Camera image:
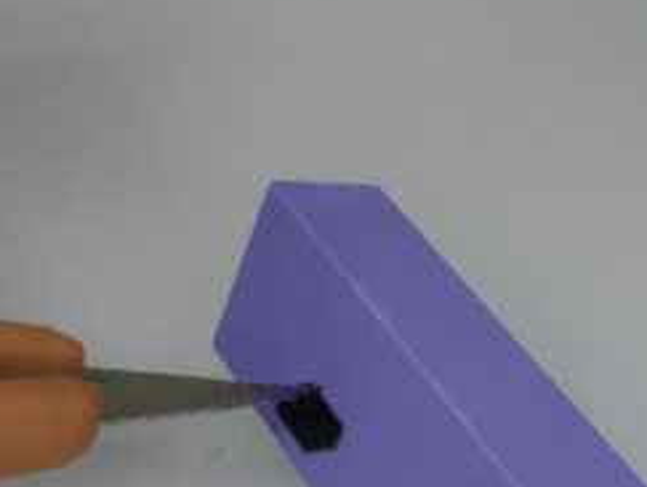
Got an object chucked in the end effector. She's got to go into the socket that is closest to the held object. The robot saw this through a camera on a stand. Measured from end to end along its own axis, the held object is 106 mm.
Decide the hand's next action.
Tilt the object's tail end 4° toward the bottom of the picture and 4° to the near side, pivoting on its leading end. Shift the object 2.8 mm toward the bottom of the picture and 5.6 mm to the far side. Then slide it straight in.
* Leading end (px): (321, 392)
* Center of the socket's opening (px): (308, 418)
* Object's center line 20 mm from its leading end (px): (150, 395)
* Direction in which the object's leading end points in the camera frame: [0.78, -0.01, 0.62]
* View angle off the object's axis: 60°
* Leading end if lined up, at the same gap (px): (296, 419)
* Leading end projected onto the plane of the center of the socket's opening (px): (333, 391)
